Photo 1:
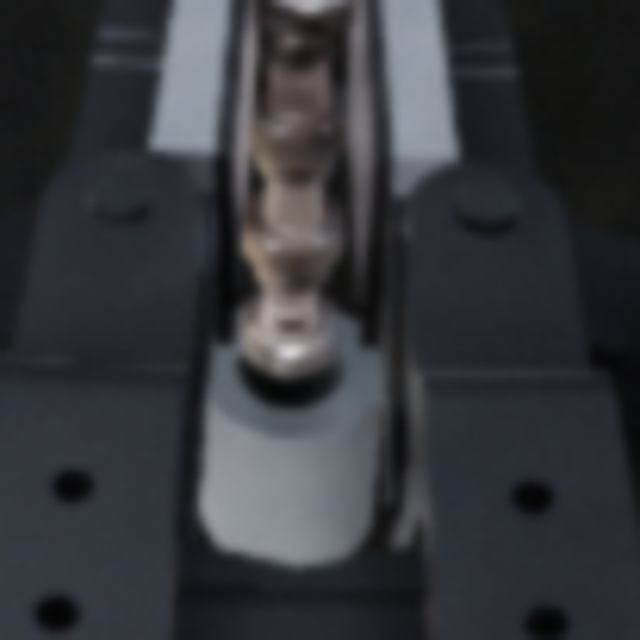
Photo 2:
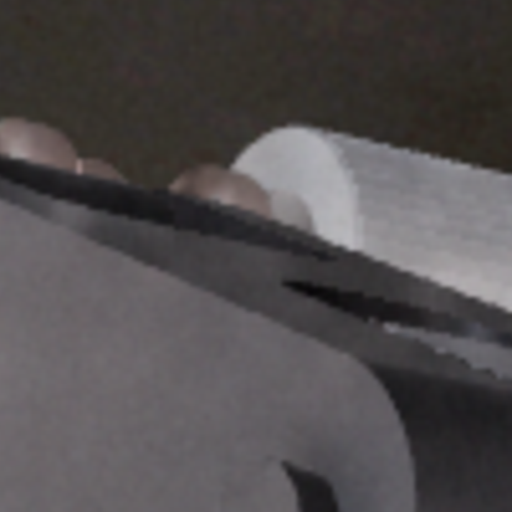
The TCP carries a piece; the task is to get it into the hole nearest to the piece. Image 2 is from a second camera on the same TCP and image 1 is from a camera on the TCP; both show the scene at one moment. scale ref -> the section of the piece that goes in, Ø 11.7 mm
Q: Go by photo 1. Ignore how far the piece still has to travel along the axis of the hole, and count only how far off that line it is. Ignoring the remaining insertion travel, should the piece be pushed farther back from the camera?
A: No.
